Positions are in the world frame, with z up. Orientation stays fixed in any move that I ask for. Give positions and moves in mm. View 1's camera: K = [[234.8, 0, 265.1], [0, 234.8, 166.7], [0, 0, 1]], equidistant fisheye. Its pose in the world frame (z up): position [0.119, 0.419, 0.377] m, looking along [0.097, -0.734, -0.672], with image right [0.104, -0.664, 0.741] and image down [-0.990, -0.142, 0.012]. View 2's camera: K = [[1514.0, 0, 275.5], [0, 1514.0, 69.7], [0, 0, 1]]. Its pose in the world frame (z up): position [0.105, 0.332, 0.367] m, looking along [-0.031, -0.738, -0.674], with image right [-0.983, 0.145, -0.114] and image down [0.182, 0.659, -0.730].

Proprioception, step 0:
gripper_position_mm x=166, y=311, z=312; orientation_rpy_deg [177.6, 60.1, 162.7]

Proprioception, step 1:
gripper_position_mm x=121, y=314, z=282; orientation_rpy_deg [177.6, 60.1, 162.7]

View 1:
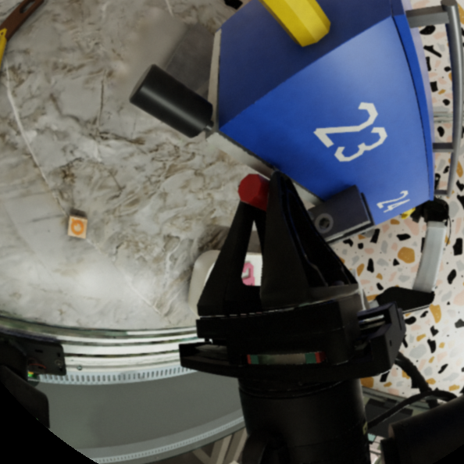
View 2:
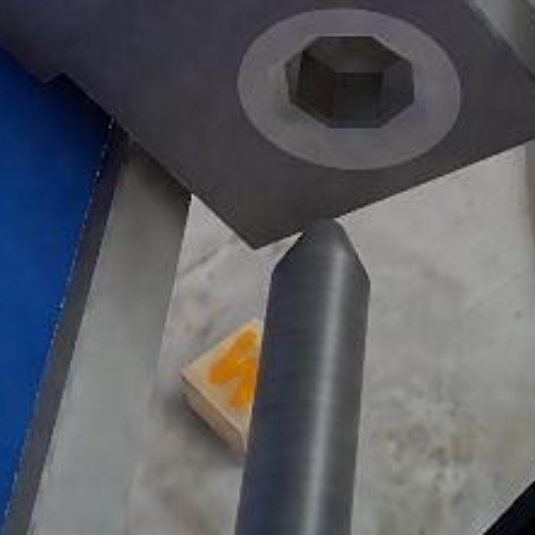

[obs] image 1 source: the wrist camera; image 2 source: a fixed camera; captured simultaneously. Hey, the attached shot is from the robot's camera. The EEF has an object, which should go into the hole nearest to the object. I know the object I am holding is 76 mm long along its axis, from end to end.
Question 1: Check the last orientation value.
[177.6, 60.1, 162.7]

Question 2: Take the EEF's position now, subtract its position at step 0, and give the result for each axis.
x=-45, y=3, z=-30

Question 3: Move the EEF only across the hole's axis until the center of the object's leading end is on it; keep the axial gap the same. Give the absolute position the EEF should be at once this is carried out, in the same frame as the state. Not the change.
x=119, y=314, z=290
